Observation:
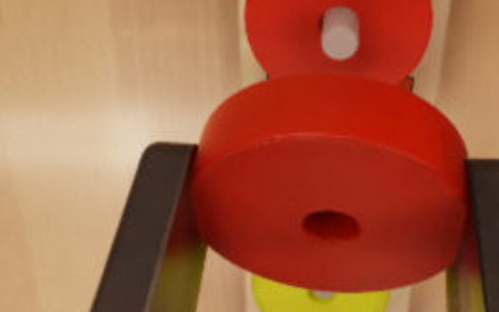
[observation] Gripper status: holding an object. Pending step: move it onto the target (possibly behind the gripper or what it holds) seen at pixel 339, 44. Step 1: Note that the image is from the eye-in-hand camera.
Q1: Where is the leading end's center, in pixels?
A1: (330, 162)

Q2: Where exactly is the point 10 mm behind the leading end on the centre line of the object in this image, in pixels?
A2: (325, 225)

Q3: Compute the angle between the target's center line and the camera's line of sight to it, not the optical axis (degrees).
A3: 23.7°

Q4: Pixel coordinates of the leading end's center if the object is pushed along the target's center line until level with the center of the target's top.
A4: (337, 64)

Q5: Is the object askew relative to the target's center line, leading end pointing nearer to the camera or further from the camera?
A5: nearer

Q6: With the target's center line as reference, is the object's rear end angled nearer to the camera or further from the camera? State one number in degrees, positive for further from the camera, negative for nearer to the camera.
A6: +19.3

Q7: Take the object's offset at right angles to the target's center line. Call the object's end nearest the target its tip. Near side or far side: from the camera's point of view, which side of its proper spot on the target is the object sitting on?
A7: Far side

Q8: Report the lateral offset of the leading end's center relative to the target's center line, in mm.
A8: 4.0 mm
